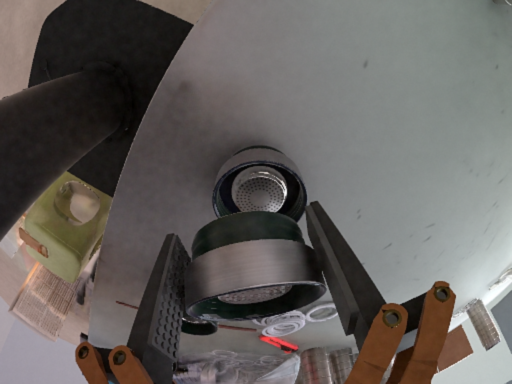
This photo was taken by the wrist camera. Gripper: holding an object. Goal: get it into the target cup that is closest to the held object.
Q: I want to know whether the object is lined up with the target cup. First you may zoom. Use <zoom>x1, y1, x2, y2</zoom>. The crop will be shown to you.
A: <zoom>120, 70, 350, 300</zoom>
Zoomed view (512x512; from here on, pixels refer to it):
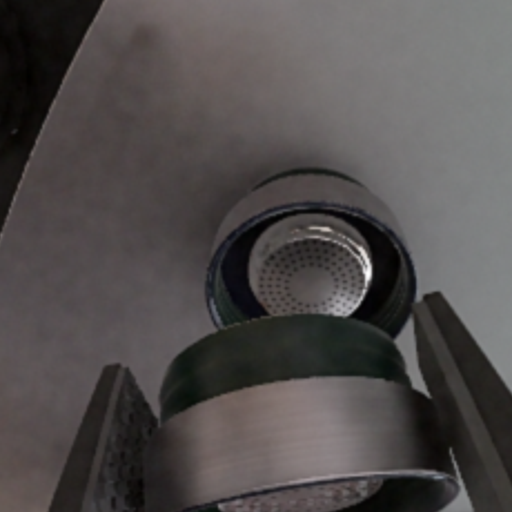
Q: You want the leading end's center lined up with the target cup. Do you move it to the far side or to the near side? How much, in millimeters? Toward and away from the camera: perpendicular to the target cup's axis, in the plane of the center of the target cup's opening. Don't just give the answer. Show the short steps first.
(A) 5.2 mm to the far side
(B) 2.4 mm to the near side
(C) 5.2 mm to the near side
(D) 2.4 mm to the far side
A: Leading end at [282, 383], target cup at [312, 298]
Gap along the axis ≈ 41.9 mm
Pushed straight in, it lands at [283, 285]
Its miss has a component of 13.4 px to the near side
Scale that way ≈ 2.58 px/mm
Offset = 13.4 / 2.58 = 5.2 mm
Answer: A
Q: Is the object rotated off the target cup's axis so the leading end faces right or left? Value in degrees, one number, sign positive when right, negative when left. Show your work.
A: Leading end at [282, 383]
30 mm back along its center line: [301, 499]
If it were straight, that would be at [282, 485]
The difference has a component of 18.1 px right
At about 4.67 px/mm, that's 18.1 / 4.67 = 3.9 mm
Its back end leans asin(3.9 / 30) = 7° that way, so its leading end points left
Answer: -7
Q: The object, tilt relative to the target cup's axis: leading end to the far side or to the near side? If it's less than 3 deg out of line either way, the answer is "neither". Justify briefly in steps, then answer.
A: If it were straight, the object would be seen about 46° from end-on
It's seen about 62° from end-on
Its back end leans 62 - 46 = 16° to the far side, so its leading end points to the near side
Answer: near side
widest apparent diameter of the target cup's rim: 202 px
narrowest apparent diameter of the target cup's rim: 164 px
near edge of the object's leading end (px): [281, 313]
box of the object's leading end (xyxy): [161, 311, 399, 432]
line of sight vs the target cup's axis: 37 deg
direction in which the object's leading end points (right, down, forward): [-0.16, -0.75, 0.64]
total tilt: 17 deg
